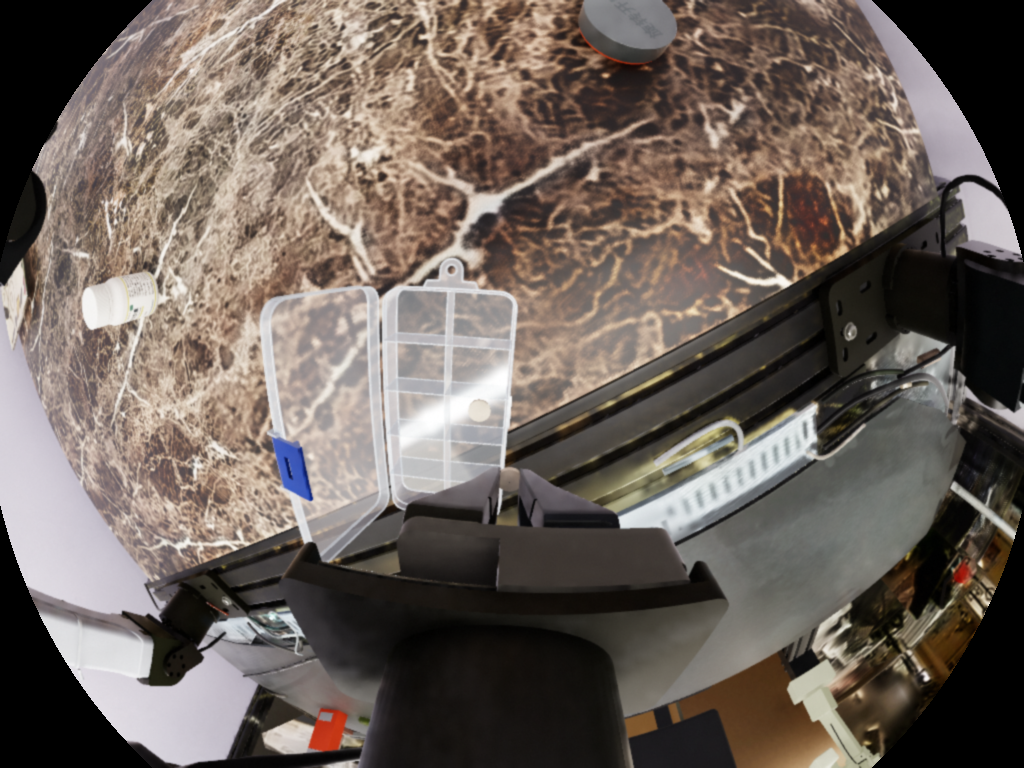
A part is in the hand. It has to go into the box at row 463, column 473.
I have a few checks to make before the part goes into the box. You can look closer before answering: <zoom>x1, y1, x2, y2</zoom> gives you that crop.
<zoom>440, 310, 650, 520</zoom>
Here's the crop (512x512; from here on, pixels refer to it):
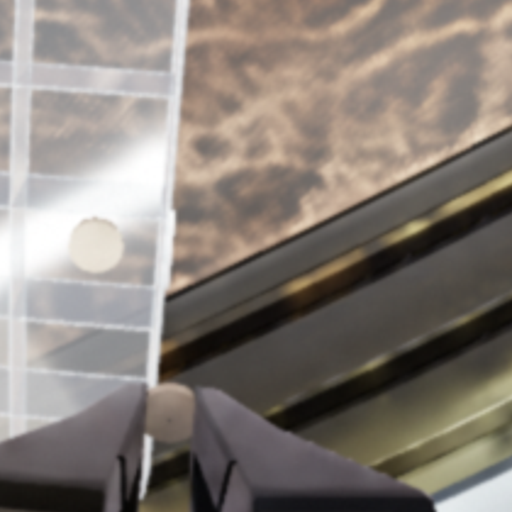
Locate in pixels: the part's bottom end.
(169, 406)
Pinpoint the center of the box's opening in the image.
(81, 374)
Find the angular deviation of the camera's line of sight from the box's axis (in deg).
33°
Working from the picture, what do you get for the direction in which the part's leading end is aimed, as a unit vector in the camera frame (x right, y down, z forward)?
[0.00, -0.33, 0.95]
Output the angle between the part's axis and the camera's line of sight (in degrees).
34°
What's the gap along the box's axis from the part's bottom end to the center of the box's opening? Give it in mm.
20.4 mm
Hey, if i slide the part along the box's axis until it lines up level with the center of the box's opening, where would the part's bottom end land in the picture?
(169, 351)
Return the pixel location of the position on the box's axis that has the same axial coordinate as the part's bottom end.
(71, 429)
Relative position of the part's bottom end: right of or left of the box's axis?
Right
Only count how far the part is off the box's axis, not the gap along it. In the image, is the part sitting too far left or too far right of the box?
Right
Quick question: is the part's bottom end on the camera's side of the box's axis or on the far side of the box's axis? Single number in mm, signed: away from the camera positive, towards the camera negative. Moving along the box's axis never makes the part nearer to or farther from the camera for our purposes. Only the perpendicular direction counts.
-7.8
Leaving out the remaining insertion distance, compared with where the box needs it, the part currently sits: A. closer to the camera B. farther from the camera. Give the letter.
A
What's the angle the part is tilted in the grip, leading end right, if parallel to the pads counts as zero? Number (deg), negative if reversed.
-1
